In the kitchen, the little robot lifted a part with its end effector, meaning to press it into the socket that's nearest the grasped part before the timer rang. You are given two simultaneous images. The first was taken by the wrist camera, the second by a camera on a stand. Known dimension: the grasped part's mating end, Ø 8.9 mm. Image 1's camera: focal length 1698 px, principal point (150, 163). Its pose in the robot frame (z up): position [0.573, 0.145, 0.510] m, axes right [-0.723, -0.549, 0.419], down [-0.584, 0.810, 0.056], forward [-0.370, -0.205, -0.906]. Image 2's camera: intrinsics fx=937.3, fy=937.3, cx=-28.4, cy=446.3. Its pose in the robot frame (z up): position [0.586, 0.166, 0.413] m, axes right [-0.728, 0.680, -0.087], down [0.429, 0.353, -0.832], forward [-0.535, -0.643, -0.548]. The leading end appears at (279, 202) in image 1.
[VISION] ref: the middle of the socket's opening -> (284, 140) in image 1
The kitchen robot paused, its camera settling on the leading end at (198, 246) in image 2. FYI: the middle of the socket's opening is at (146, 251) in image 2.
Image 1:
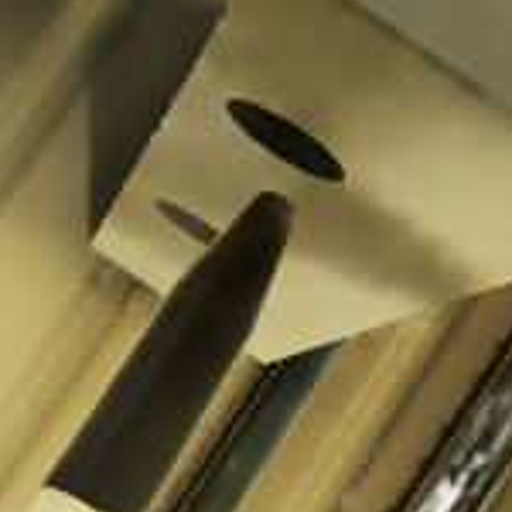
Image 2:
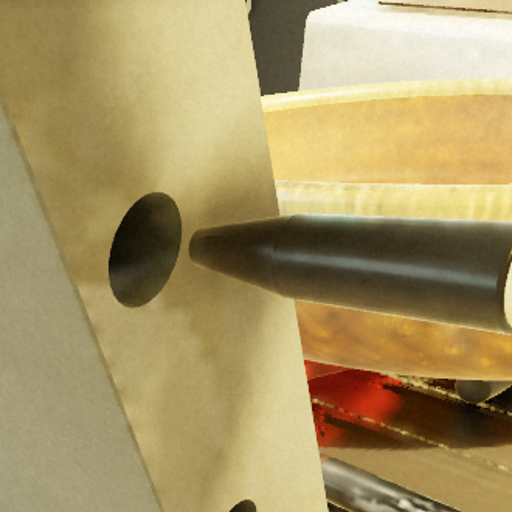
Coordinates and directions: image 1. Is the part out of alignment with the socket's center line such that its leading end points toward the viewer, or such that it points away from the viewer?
away
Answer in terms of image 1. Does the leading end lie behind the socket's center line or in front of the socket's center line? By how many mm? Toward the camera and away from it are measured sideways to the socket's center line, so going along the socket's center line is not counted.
behind, 0.4 mm
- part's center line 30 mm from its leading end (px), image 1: (109, 475)
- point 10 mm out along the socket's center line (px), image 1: (226, 228)
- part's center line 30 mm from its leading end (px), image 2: (478, 274)
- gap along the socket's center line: 5.1 mm
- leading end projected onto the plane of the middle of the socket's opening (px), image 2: (160, 236)
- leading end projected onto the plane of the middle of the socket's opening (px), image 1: (308, 157)
